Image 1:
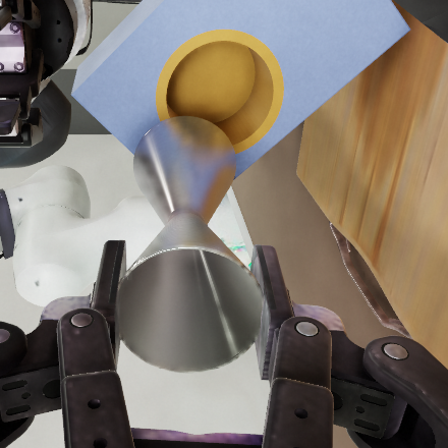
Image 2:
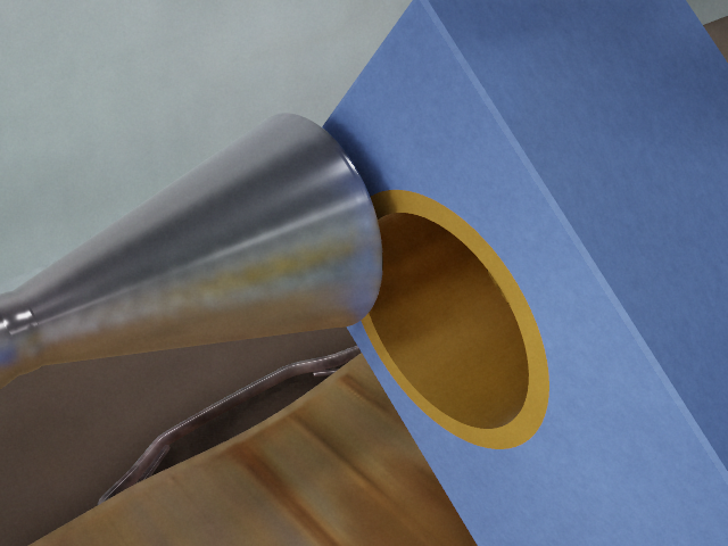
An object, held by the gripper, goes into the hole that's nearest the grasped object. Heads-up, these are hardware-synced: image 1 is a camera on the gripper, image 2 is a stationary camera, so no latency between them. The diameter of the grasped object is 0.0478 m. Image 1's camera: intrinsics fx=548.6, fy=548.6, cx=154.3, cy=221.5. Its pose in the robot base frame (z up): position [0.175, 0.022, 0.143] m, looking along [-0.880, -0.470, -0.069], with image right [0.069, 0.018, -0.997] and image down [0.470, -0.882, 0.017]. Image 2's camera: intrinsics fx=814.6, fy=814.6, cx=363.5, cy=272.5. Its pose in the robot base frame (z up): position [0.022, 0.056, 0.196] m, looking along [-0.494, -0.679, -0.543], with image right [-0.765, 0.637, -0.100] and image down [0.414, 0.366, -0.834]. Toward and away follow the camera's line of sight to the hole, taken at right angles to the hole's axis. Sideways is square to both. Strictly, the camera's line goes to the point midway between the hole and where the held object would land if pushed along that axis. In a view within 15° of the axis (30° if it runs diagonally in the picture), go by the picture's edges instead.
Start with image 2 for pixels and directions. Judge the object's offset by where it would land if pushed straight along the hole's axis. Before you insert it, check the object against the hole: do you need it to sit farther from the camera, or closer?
Closer

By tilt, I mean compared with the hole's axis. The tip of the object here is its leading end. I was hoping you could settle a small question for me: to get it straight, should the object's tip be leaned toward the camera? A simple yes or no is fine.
Yes

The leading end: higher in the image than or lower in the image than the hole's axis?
higher
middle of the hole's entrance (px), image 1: (220, 96)
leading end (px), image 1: (184, 166)
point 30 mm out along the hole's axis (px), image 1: (232, 116)
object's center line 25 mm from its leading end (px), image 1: (185, 186)
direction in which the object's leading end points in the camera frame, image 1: [0.04, -0.44, 0.90]
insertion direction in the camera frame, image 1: [-0.07, -0.47, 0.88]
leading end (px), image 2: (308, 222)
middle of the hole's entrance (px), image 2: (436, 323)
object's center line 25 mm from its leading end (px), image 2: (209, 260)
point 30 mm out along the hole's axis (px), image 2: (320, 394)
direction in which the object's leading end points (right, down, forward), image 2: [0.75, -0.33, 0.57]
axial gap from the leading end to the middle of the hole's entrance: 0.0075 m
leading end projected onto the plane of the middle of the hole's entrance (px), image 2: (336, 209)
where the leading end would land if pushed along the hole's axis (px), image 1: (182, 160)
